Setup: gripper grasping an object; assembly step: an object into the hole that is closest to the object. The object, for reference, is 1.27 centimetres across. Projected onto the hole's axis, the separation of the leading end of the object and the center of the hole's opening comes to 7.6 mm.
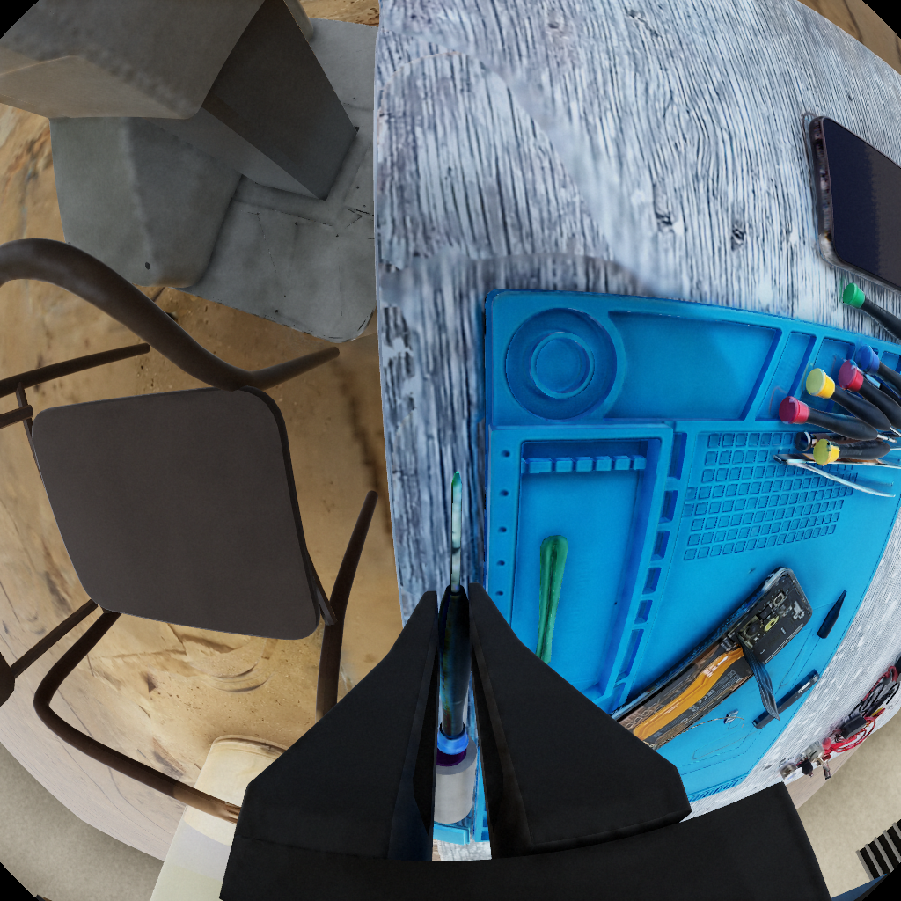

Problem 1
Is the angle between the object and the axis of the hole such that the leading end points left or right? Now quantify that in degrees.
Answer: 0 deg
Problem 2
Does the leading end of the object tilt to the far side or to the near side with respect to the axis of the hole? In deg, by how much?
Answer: far side, 5 deg
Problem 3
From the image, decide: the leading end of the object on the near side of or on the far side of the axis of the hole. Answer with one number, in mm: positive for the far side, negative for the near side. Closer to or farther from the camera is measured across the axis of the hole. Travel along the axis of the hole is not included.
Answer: 0
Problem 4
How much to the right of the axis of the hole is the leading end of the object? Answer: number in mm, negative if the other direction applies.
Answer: 2
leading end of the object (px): (452, 741)
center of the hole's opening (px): (446, 750)
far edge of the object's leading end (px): (452, 728)
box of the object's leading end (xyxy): [435, 728, 468, 755]
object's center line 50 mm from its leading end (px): (453, 670)
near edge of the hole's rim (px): (446, 764)
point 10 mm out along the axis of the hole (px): (446, 738)
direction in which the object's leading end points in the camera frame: [-0.01, 0.92, 0.39]
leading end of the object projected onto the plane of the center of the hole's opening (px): (451, 750)
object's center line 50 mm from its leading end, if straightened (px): (452, 661)
